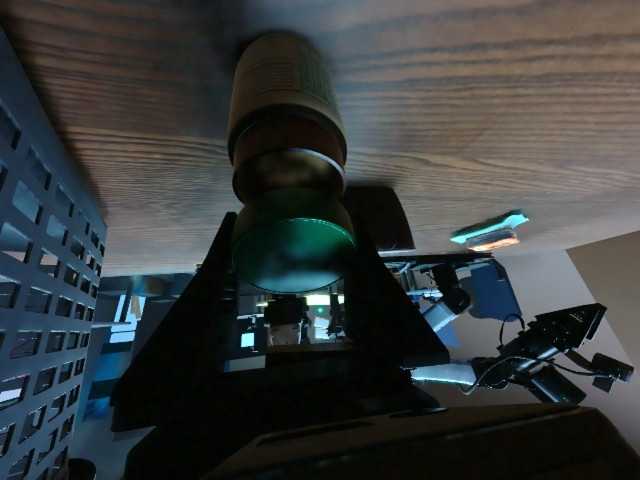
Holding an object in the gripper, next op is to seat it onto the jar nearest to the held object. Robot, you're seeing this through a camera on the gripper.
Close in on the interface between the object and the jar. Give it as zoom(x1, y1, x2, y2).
zoom(170, 130, 360, 320)
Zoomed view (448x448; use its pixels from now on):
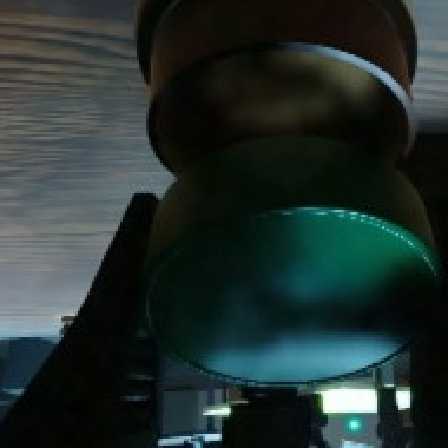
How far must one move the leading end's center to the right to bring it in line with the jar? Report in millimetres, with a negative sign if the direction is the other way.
-0.5
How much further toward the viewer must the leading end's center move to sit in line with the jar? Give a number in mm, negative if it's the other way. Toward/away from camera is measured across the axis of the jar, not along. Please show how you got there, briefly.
Leading end at [296, 251], jar at [287, 147]
Gap along the axis ≈ 17.9 mm
Pushed straight on, it lands at [292, 189]
Its miss has a component of 42.0 px away from the viewer
Scale that way ≈ 2.26 px/mm
Offset = 42.0 / 2.26 = 18.6 mm
Final answer: +18.6
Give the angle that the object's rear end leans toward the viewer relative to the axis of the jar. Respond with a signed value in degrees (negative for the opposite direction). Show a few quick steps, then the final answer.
If it were straight, the object would be seen about 67° from end-on
It's seen about 47° from end-on
Its rear end leans 67 - 47 = 20° toward the viewer, so its leading end points away from the viewer
Final answer: +20
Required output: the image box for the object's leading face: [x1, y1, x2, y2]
[152, 135, 427, 327]
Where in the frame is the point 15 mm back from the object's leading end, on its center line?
[298, 298]
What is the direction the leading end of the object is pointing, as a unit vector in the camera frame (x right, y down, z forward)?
[-0.12, -0.74, 0.66]
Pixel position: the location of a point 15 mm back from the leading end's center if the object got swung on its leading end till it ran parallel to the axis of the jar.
[299, 308]
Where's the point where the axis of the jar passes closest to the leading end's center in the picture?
[291, 217]
